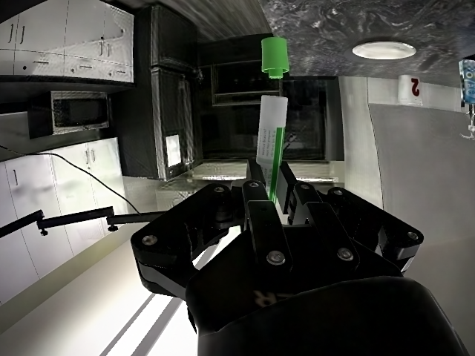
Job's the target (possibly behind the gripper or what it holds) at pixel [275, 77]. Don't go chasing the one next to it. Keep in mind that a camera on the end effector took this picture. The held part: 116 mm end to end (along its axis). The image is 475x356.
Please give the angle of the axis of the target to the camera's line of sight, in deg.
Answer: 80.6 degrees

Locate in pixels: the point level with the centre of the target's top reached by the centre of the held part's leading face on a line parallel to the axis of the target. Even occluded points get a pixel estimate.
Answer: (273, 75)

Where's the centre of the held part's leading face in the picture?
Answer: (274, 96)

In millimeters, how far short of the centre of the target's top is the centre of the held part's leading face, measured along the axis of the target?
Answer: 13.8 mm

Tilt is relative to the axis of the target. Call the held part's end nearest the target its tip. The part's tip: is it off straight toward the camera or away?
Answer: Toward, by 6.4°.

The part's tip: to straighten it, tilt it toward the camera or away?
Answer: Away, by 6.4°.

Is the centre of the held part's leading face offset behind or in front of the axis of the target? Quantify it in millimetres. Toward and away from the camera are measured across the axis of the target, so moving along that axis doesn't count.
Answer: Hard to tell from this view: probably between 17.0 mm in front and 1.0 mm behind. A closer look or another angle would help.

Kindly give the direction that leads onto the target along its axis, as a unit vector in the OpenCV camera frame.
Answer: [-0.04, -0.97, -0.24]

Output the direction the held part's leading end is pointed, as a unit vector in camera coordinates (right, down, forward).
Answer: [0.06, -0.93, -0.36]

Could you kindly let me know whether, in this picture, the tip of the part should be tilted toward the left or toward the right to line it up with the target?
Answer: The tip should be tilted toward the left.

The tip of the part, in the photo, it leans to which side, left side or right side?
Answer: right

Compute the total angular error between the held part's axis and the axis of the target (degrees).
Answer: 9.3 degrees
